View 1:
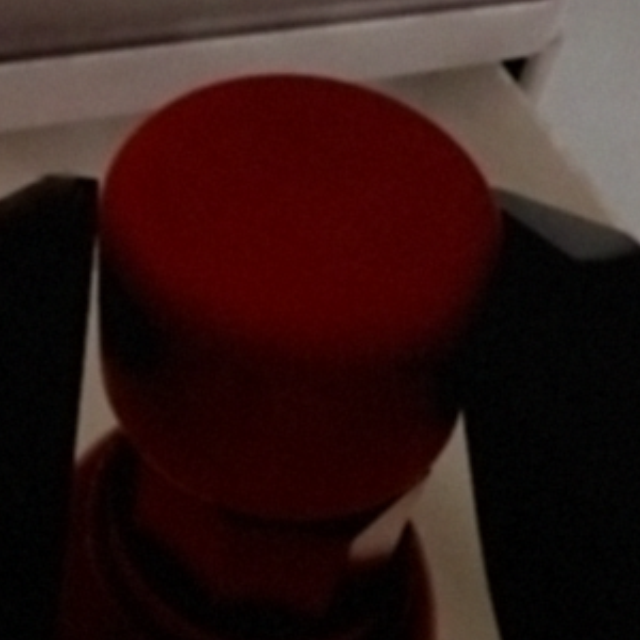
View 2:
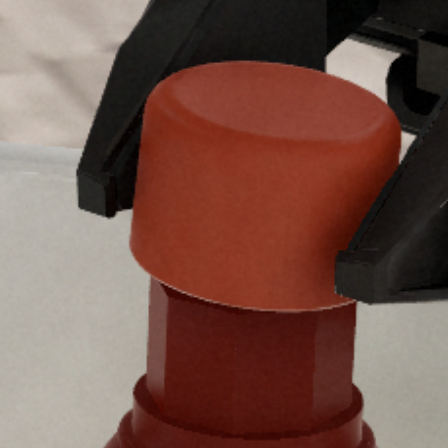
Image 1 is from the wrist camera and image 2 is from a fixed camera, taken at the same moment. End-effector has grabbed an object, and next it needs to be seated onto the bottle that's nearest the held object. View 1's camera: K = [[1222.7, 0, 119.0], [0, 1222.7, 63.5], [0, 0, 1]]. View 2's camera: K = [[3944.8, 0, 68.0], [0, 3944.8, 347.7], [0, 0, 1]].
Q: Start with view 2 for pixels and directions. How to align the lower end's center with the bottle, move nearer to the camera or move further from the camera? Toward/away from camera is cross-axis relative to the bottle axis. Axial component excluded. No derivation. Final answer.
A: further
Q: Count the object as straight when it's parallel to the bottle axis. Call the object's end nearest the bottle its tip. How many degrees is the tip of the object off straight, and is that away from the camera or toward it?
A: 2.9°, away from the camera
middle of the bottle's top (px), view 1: [289, 401]
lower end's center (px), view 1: [278, 356]
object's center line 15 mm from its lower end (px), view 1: [294, 237]
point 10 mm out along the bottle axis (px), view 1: [312, 330]
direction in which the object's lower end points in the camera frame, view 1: [0.00, 0.77, 0.64]
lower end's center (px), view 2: [255, 259]
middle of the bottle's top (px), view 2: [252, 278]
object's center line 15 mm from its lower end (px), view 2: [270, 142]
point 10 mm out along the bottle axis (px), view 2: [255, 200]
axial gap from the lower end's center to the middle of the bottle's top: 3.4 mm
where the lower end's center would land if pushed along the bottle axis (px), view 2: [254, 286]
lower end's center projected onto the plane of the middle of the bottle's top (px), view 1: [271, 380]
